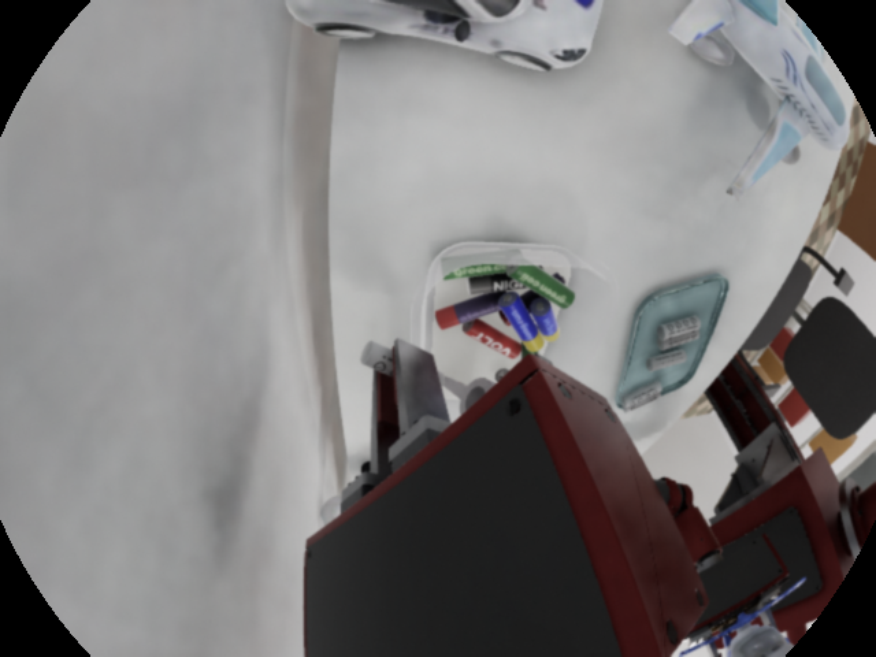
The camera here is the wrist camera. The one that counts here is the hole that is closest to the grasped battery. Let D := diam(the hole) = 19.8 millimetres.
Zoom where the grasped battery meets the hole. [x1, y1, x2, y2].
[330, 300, 540, 510]
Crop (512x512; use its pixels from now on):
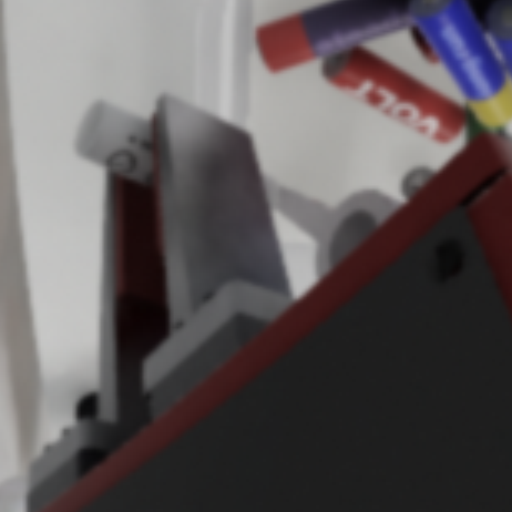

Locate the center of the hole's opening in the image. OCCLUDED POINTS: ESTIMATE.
(352, 244)

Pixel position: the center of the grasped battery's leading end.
(267, 204)

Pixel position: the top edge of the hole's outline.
(366, 210)

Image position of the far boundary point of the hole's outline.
(332, 236)

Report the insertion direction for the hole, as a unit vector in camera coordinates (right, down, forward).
[0.80, 0.40, 0.45]

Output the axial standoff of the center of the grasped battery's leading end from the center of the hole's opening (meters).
0.0337

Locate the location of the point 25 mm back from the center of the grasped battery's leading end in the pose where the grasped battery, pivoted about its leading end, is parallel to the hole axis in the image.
(182, 169)

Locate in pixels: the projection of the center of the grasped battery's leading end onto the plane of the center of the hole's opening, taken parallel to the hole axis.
(367, 243)

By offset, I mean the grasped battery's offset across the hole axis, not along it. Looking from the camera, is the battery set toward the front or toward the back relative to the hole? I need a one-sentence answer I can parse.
It is set toward the front.

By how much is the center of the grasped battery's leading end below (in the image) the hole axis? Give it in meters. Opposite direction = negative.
-0.0015

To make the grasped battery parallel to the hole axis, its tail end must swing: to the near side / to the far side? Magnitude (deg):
0°

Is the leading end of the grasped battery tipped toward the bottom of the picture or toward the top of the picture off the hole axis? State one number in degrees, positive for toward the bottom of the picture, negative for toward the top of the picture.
1

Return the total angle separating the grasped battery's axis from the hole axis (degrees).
1
